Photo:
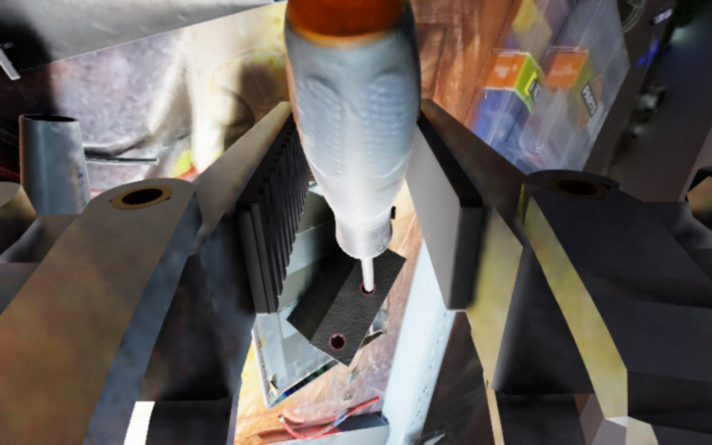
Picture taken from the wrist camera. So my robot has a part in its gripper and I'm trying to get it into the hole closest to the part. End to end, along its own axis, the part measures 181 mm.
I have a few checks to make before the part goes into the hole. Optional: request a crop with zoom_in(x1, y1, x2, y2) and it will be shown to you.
zoom_in(330, 250, 430, 350)
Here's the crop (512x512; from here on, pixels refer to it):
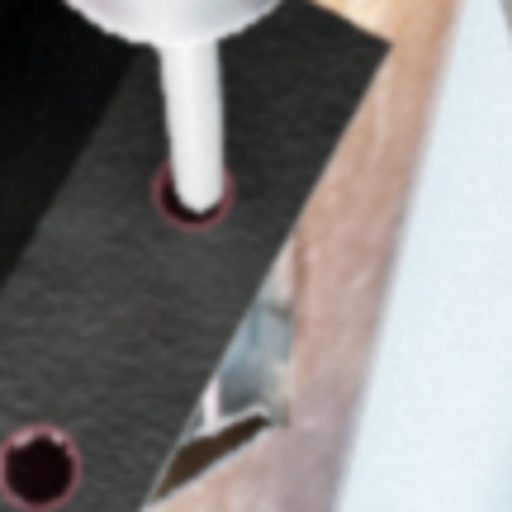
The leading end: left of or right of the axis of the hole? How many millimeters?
0.8 mm right
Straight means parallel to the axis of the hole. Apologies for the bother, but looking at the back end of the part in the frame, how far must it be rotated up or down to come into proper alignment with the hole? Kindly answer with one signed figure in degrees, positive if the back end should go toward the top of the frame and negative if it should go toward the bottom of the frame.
-7.6°
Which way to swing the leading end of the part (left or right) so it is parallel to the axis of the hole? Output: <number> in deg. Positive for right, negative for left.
-3.4
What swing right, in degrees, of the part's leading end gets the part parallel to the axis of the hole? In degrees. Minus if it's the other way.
-3.4
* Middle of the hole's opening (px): [193, 190]
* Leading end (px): [201, 204]
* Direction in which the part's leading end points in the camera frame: [0.04, 0.45, 0.89]
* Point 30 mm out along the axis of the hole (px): [206, 142]
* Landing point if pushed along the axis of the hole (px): [200, 208]
